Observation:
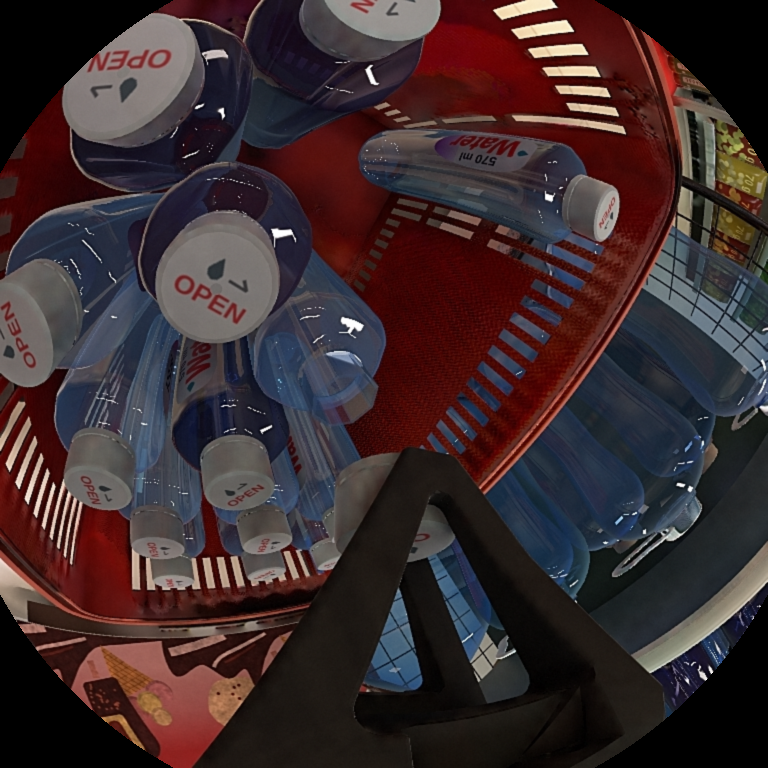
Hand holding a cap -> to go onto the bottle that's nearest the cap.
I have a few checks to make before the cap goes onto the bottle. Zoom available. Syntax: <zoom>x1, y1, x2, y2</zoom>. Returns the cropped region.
<zoom>270, 300, 490, 520</zoom>
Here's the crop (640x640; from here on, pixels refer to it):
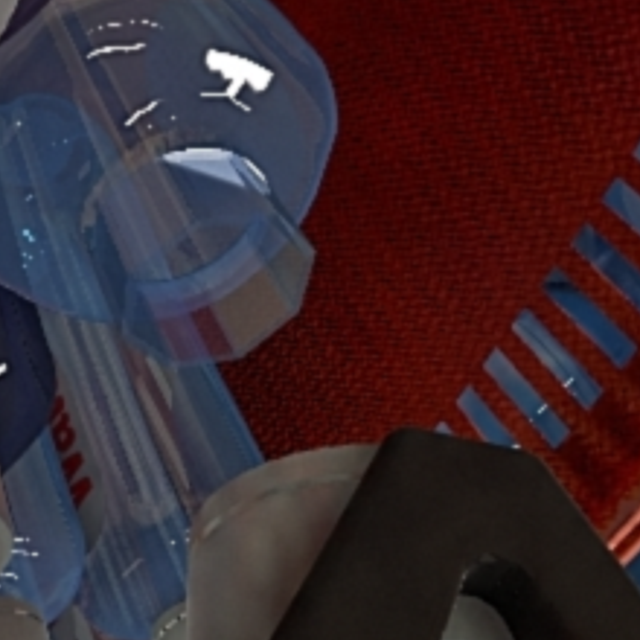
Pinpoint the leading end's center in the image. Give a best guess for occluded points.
[349, 541]
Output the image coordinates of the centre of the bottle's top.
[218, 295]
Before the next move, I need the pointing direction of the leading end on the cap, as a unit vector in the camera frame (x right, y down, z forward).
[-0.07, -0.61, 0.79]
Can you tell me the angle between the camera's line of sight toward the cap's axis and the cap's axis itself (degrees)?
57°
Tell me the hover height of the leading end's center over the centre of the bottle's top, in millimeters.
37.4 mm
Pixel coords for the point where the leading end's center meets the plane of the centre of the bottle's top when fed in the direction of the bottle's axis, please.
[215, 299]
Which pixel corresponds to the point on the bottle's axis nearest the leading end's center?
[354, 537]
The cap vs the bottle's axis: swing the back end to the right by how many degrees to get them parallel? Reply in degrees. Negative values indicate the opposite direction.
+20
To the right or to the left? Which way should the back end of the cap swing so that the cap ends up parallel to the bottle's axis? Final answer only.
right
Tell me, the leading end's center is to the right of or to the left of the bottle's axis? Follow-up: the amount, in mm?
left, 0.6 mm
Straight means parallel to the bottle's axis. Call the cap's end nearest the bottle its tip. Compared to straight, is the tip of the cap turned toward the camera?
No
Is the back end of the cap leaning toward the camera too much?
Yes
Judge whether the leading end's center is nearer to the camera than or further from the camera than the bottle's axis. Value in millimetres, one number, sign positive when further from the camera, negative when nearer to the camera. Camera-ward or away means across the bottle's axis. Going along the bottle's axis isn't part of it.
+0.4
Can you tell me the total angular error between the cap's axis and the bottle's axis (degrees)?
22°
